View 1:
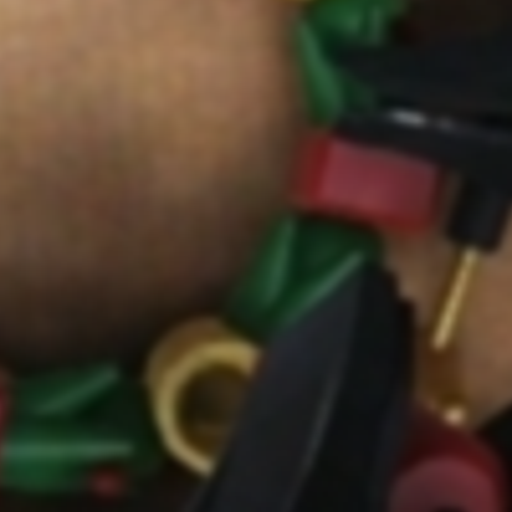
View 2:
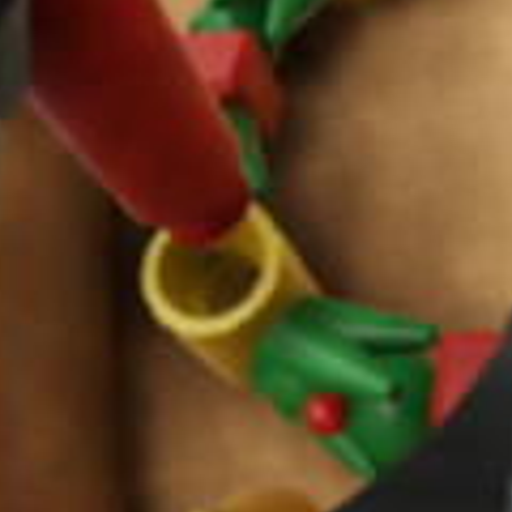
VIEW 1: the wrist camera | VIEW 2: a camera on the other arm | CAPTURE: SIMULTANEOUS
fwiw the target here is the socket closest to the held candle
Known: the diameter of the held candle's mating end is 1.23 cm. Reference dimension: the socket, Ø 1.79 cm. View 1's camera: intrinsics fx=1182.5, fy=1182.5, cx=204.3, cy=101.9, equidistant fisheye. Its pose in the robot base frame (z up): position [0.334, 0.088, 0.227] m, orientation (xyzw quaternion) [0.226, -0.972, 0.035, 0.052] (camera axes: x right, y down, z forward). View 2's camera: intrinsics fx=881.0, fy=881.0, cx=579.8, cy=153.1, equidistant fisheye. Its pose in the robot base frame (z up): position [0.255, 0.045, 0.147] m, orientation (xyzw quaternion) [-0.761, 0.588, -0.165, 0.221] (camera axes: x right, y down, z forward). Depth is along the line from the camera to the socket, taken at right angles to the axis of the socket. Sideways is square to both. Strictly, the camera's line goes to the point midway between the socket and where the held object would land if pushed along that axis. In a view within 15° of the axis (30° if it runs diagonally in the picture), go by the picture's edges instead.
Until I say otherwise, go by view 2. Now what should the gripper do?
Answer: Shift the held candle 4.8 mm left and 10.4 mm farther from the camera. Then guide it straight in.
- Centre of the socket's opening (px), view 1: [227, 408]
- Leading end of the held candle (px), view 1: [288, 377]
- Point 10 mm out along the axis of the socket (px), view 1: [235, 421]
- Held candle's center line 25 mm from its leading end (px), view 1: [327, 414]
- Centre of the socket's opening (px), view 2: [209, 263]
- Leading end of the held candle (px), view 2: [210, 208]
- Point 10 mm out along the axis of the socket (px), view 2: [185, 233]
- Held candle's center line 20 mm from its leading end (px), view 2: [145, 122]
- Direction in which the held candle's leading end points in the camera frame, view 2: [0.01, 0.51, 0.86]
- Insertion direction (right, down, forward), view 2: [0.01, 0.53, 0.85]
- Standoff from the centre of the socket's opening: 24.7 mm
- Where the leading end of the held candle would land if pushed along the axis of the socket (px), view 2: [270, 287]
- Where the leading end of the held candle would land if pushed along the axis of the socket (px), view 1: [261, 351]
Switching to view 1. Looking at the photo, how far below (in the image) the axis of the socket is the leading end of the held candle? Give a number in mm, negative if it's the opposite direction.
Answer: -9.9
